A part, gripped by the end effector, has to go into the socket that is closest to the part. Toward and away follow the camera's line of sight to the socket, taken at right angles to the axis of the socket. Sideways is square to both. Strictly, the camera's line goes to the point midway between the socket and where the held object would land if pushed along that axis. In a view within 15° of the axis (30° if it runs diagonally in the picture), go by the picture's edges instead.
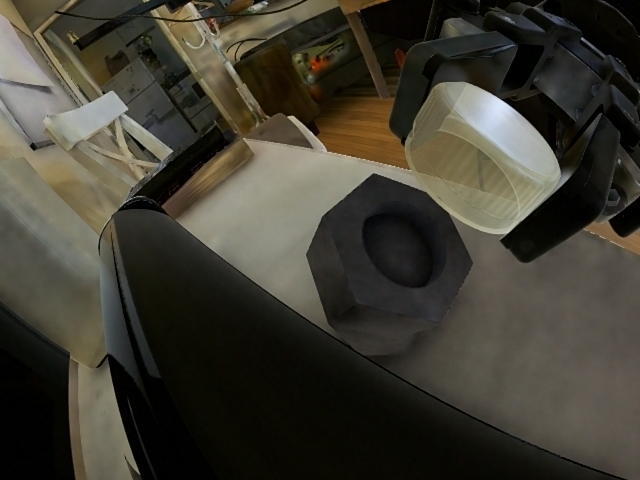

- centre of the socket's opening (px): [407, 241]
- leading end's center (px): [467, 174]
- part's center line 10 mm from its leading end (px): [496, 135]
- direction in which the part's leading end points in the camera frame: [-0.18, 0.52, 0.83]
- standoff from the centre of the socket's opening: 34.9 mm
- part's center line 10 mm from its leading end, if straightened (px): [499, 139]
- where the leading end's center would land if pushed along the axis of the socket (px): [391, 251]
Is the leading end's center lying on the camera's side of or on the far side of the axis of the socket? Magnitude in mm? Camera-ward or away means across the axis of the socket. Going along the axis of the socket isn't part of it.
camera's side, 6.8 mm
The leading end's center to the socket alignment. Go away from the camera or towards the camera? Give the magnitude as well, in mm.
away, 6.8 mm
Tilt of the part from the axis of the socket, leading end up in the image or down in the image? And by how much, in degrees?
down, 5°
